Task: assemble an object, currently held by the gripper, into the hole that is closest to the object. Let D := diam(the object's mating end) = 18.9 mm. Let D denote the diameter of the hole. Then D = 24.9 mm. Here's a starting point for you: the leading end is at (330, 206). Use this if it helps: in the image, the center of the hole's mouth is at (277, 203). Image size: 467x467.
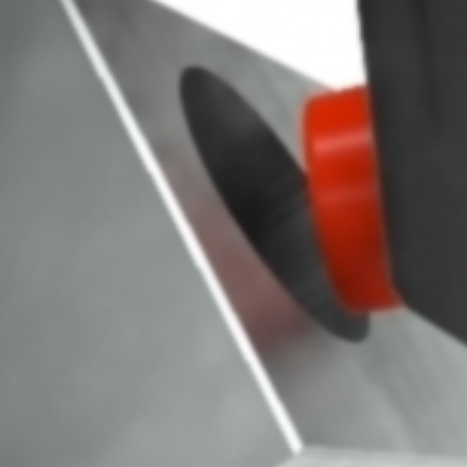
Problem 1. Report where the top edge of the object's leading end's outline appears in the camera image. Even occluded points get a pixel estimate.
(307, 96)
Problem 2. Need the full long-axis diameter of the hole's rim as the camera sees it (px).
325 px
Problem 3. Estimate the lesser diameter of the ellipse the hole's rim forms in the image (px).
84 px
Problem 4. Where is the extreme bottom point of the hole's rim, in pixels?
(364, 339)
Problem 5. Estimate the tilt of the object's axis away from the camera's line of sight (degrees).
81 degrees
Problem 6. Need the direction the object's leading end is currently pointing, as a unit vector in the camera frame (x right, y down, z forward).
[-0.98, 0.18, 0.11]
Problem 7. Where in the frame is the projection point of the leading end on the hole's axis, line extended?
(316, 178)
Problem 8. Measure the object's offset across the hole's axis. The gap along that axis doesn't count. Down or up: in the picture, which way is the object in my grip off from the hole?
down
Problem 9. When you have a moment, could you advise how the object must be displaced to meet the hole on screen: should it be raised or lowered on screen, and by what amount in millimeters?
Raised, 2.3 mm
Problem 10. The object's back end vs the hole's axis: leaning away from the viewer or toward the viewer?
Away
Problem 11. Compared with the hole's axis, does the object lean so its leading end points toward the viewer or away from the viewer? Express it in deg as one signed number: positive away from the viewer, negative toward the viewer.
-4
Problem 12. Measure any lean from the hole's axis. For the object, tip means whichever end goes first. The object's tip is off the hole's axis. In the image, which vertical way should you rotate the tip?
Down
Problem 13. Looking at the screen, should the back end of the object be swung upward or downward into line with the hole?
upward
